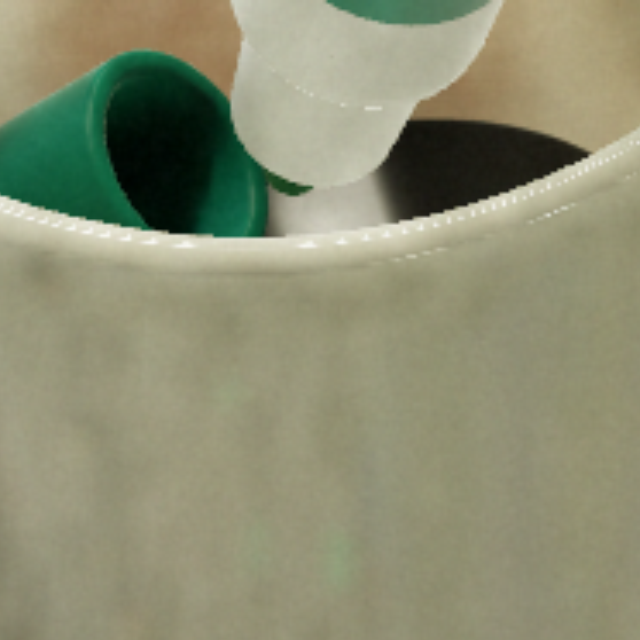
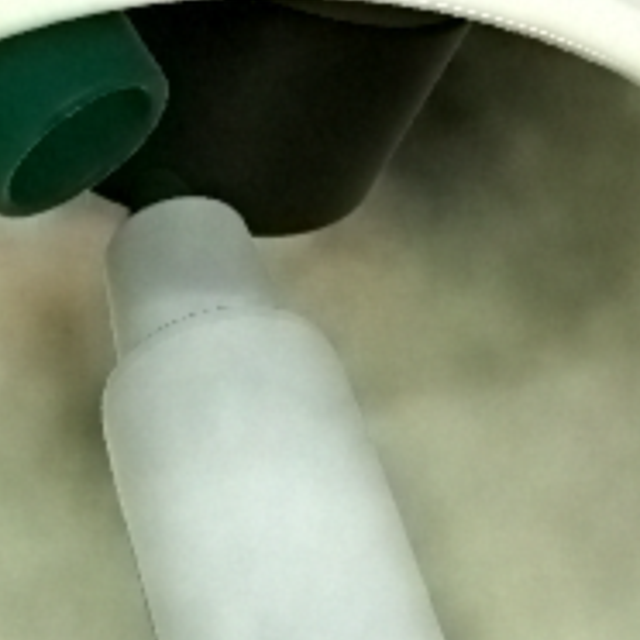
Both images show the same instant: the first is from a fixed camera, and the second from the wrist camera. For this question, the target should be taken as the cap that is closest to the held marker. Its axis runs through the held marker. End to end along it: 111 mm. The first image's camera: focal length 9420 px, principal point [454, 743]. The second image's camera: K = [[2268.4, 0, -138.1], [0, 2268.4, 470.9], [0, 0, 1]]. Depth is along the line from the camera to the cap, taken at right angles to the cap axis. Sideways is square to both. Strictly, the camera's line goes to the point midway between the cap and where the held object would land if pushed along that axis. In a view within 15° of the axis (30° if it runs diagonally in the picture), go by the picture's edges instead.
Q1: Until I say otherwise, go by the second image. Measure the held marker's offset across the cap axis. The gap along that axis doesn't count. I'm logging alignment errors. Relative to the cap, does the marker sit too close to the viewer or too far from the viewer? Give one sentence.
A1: It sits too far from the viewer.
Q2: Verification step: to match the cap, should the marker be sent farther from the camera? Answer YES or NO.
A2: NO
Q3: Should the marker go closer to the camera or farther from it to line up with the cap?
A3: Closer
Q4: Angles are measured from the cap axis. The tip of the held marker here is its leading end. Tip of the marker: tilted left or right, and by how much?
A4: Right by 13°
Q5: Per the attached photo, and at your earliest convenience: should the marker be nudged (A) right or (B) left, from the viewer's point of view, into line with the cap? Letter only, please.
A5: B
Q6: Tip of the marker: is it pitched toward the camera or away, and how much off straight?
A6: Away, 25°
